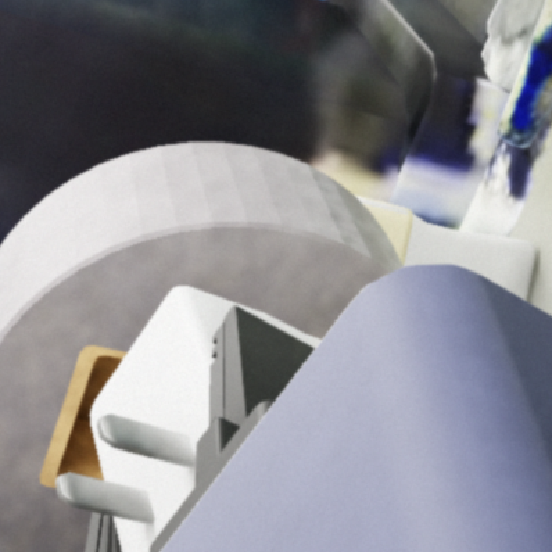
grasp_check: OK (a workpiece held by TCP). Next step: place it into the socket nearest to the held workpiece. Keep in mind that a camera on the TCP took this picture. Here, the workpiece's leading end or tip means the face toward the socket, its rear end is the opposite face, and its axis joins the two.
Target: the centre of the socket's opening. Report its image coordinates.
(215, 444)

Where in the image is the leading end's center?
(270, 388)

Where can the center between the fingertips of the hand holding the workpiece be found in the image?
(201, 426)

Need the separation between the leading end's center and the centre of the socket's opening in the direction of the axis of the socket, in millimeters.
29.9 mm

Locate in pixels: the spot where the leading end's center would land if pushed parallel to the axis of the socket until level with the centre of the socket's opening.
(246, 307)

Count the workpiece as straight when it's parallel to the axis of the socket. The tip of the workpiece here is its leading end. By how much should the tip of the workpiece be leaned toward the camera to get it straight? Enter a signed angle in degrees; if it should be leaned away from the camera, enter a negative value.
-9.5°

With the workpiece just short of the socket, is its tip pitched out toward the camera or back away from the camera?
Out toward the camera

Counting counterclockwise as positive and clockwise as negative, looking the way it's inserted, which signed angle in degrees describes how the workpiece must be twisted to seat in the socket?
13.0°

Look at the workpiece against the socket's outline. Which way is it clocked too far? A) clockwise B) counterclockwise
A

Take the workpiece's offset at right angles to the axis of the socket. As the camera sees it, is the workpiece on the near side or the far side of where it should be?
the near side

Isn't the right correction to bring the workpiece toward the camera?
No

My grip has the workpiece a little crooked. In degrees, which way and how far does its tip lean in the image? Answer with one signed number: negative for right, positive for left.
5.2°

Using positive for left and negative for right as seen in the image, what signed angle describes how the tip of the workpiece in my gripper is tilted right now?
5.2°
